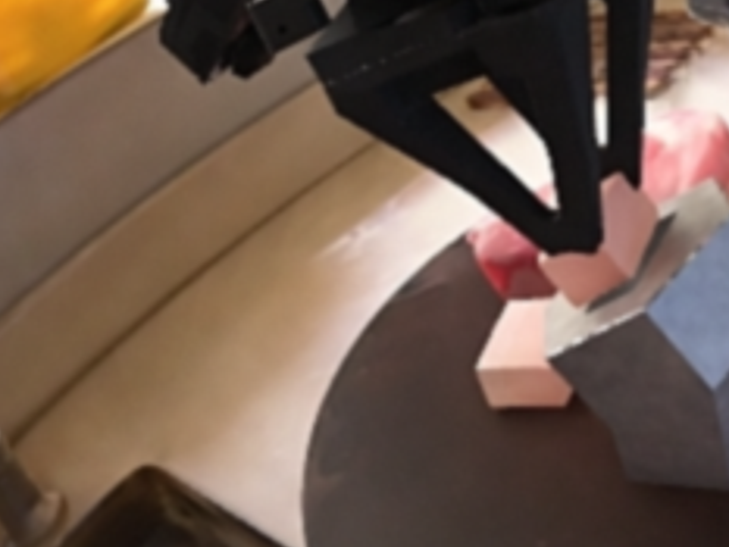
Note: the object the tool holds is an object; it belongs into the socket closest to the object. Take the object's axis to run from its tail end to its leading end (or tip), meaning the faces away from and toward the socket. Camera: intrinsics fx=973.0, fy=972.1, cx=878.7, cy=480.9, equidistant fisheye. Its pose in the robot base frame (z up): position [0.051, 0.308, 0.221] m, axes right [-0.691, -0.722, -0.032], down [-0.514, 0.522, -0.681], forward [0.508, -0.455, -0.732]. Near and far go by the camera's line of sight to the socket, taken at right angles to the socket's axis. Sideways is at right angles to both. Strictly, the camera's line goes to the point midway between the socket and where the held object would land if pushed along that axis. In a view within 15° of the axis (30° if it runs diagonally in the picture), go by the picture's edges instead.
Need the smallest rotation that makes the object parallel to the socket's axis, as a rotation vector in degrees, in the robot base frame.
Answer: [-1, 0, 0]
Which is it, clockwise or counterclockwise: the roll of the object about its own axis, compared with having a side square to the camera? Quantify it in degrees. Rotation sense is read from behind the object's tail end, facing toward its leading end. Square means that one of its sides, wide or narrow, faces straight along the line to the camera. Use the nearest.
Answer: 30 deg clockwise
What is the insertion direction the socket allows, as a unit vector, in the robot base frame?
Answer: [-0.36, -0.30, -0.88]
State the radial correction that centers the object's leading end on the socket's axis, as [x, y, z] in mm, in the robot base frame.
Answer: [-0.5, -2.3, 1.0]
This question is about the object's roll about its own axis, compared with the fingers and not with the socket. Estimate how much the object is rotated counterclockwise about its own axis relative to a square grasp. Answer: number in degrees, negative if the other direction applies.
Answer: 7
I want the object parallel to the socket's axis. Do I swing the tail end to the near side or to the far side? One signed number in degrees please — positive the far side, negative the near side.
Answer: 0
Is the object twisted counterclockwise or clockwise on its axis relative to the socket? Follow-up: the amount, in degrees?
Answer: 9 deg counterclockwise
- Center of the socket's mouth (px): (630, 261)
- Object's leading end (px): (619, 261)
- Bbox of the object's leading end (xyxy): [576, 213, 660, 313]
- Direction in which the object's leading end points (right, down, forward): [0.49, 0.64, 0.59]
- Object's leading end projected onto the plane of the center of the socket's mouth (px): (624, 266)
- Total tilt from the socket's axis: 1 deg
